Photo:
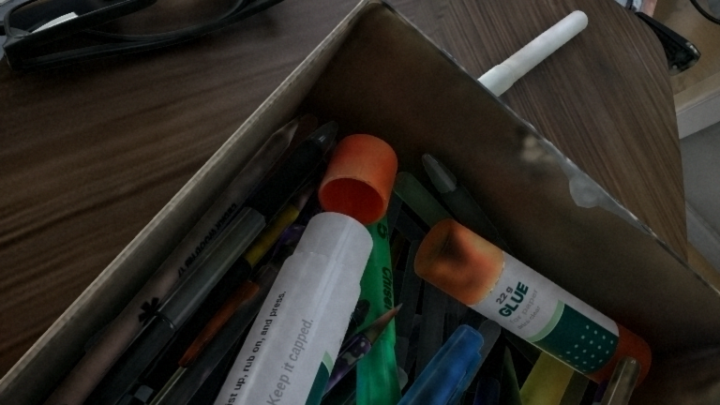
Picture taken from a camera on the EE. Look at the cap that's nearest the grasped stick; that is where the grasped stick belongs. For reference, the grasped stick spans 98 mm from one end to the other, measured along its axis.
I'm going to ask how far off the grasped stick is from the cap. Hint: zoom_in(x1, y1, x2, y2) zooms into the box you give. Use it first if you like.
zoom_in(180, 25, 560, 405)
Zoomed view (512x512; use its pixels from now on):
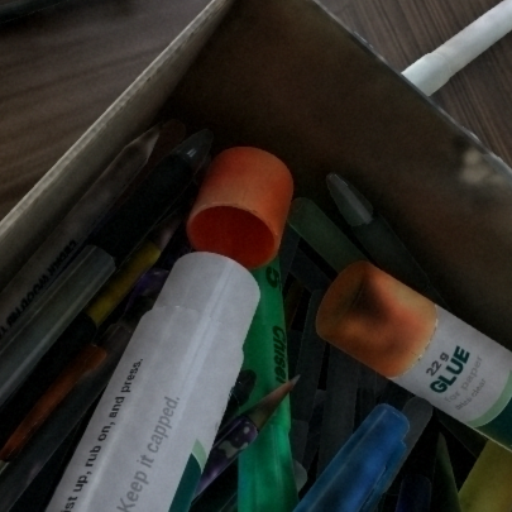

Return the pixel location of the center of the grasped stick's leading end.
(215, 285)

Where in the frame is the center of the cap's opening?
(231, 238)

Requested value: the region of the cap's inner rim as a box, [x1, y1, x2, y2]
[189, 206, 274, 267]

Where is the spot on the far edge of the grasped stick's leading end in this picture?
(207, 311)

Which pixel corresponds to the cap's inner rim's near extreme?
(241, 208)

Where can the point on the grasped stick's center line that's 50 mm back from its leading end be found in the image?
(142, 454)

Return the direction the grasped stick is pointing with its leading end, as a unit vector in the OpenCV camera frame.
[0.29, -0.68, 0.67]

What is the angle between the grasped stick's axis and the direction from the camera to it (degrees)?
51 degrees

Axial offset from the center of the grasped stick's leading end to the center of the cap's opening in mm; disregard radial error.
22.1 mm

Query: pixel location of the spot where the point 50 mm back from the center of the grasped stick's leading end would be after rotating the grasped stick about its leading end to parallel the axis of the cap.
(158, 458)

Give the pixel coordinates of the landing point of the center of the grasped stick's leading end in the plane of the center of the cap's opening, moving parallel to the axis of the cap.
(235, 224)

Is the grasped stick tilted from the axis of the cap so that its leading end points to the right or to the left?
right

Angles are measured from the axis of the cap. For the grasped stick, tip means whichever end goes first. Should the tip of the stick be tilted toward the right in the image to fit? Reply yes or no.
no

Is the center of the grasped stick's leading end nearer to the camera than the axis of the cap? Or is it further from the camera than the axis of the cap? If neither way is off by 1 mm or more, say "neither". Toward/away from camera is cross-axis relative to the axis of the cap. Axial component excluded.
nearer
